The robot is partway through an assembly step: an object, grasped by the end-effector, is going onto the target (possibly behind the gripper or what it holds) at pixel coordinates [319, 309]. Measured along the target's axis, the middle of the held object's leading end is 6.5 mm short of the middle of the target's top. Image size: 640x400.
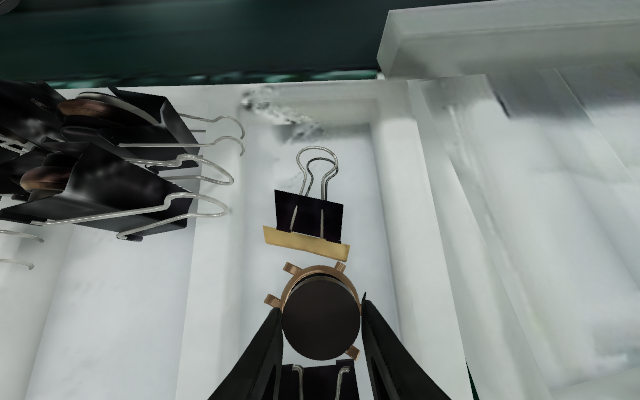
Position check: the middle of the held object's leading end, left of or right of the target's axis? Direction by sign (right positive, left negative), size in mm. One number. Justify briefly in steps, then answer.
Leading end at [321, 312], target at [319, 309]
Gap along the axis ≈ 6.5 mm
Pushed straight on, it lands at [321, 309]
Its miss has a component of 1.2 px right
Scale that way ≈ 2.01 px/mm
Offset = 1.2 / 2.01 = 0.6 mm
So: +0.6
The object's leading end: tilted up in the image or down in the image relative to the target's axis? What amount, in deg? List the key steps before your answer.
Leading end at [321, 312]
10 mm back along its center line: [321, 324]
If it were straight, that would be at [321, 317]
The difference has a component of 6.6 px down in the image
At about 2.68 px/mm, that's 6.6 / 2.68 = 2.5 mm
Its back end leans asin(2.5 / 10) = 14° that way, so its leading end points up in the image
So: up, 14°
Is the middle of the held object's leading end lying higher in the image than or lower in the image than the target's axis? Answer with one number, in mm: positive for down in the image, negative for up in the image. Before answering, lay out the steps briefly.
Leading end at [321, 312], target at [319, 309]
Gap along the axis ≈ 6.5 mm
Pushed straight on, it lands at [321, 309]
Its miss has a component of 0.3 px down in the image
Scale that way ≈ 2.23 px/mm
Offset = 0.3 / 2.23 = 0.1 mm
So: +0.1
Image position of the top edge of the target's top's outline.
[319, 267]
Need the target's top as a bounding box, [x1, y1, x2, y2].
[280, 267, 359, 354]
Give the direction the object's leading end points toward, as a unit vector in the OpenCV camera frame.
[0.01, 0.04, 1.00]
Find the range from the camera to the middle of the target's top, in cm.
11.7 cm
